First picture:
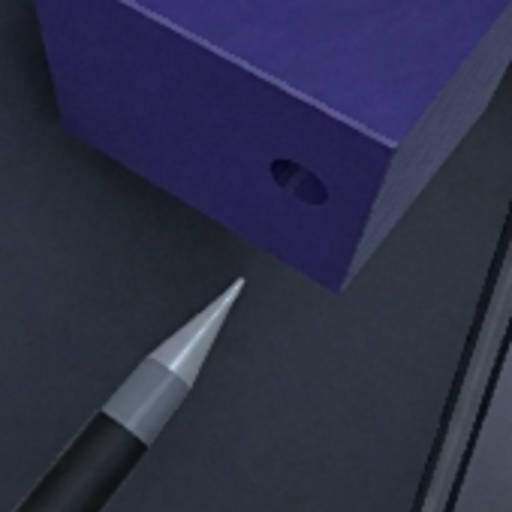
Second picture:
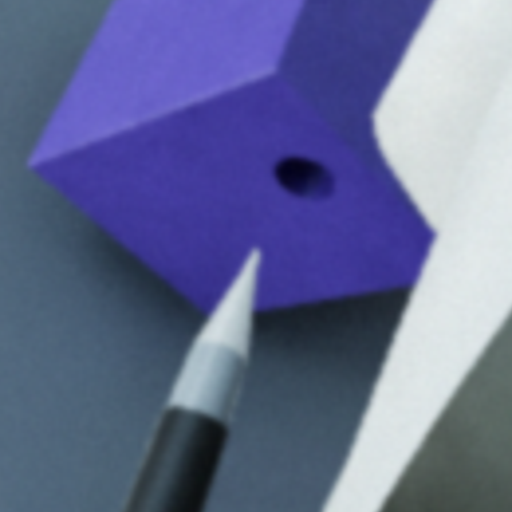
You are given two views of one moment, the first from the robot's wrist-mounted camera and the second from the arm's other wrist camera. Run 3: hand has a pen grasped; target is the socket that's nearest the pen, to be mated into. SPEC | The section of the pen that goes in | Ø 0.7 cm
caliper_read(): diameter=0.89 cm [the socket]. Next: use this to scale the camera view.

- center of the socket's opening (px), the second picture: (305, 179)
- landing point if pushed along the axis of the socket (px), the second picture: (297, 147)

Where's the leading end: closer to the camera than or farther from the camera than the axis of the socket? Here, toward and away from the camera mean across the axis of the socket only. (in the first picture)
closer
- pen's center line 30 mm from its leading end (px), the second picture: (177, 470)
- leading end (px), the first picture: (242, 279)
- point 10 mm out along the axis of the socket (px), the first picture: (252, 241)
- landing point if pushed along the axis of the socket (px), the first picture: (326, 173)
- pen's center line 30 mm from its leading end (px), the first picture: (93, 467)
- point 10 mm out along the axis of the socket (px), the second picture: (283, 237)
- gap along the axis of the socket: 17.2 mm

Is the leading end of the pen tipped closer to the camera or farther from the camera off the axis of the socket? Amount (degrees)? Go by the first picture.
closer, 2°
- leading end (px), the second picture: (257, 251)
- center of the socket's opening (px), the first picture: (298, 182)
